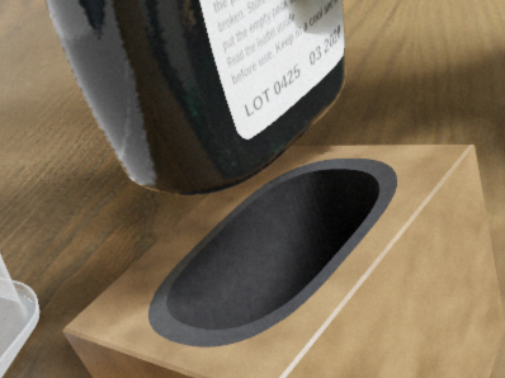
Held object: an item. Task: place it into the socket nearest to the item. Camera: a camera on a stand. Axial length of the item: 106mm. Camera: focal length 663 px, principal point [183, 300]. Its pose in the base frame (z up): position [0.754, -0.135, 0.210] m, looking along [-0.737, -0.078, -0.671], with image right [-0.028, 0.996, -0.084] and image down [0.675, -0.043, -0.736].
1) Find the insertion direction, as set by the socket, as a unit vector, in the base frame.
[0.11, 0.31, -0.95]
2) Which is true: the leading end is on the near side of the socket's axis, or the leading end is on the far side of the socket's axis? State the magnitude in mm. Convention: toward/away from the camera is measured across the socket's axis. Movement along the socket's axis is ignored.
2.7 mm to the near side
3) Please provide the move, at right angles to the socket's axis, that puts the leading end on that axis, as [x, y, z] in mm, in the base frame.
[-2.5, -1.7, -0.8]
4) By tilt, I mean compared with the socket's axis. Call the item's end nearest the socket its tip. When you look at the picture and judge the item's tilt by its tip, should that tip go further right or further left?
The tip should go further right.
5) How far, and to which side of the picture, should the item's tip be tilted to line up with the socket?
6° to the right
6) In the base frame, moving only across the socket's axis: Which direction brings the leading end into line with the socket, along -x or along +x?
-x
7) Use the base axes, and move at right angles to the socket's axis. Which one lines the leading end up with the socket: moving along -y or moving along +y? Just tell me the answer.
-y
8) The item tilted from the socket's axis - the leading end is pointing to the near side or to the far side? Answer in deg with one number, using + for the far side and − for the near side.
5
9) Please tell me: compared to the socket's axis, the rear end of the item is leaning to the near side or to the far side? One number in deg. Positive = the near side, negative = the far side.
5
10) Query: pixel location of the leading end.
[239, 131]
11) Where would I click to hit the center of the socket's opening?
[273, 240]
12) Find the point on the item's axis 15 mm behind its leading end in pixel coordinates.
[221, 56]
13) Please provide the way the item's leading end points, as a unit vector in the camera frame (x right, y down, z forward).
[0.27, 0.74, 0.62]
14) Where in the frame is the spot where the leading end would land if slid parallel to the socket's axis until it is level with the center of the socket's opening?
[282, 244]
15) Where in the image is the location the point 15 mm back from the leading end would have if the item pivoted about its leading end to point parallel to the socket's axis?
[211, 57]
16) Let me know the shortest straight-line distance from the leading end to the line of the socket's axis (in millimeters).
3.1
